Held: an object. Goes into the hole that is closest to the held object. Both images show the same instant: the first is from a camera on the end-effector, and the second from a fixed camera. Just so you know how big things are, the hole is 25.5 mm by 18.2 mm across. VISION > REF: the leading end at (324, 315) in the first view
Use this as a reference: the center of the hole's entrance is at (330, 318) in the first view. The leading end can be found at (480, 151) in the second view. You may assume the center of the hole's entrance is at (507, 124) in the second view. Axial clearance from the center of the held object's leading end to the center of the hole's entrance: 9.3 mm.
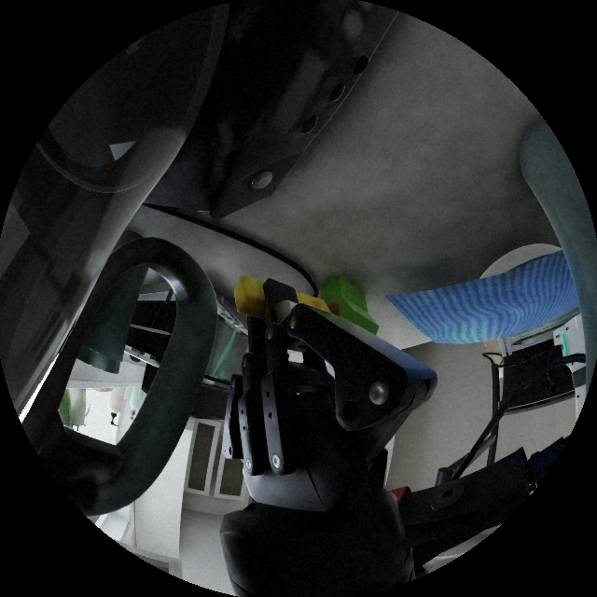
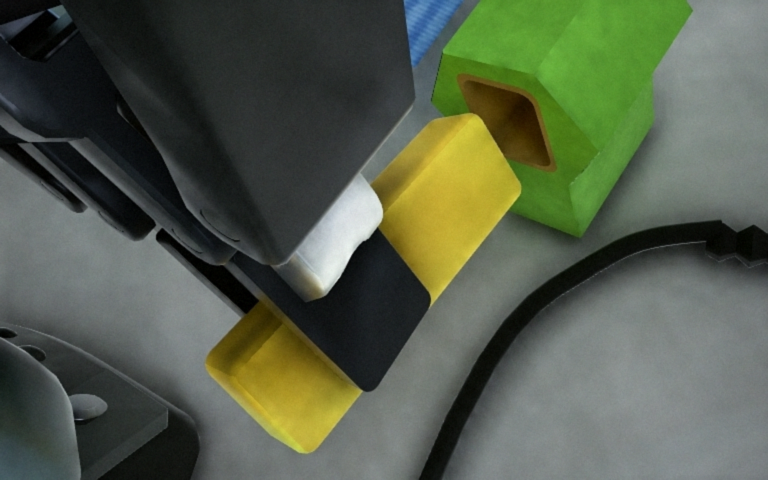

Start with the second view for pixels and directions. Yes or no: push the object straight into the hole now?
No. Tilt the object's tail end 5° to the right and 11° further from the camera, pivoting on its leading end. Turn it 25° clockwise, as seen from its tail end. Move the object 1.5 mm to the right. Then guide it straight in.

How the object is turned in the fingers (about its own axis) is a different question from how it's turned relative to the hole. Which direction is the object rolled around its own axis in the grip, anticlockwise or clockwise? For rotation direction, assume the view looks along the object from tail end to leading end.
anticlockwise
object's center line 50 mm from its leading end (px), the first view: (271, 301)
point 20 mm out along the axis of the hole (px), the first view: (313, 309)
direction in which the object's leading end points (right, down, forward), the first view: [0.78, 0.23, 0.59]
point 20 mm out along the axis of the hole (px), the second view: (460, 192)
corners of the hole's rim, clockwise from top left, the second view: (459, 77), (531, 95), (552, 169), (488, 148)
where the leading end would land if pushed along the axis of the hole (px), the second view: (502, 121)
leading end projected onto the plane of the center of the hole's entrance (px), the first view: (331, 319)

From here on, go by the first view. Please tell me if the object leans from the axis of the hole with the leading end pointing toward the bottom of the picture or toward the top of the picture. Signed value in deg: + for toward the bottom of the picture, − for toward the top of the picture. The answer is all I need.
-10

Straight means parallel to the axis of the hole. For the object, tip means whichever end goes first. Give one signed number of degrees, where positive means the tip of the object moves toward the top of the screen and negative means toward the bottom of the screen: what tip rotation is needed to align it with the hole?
-10
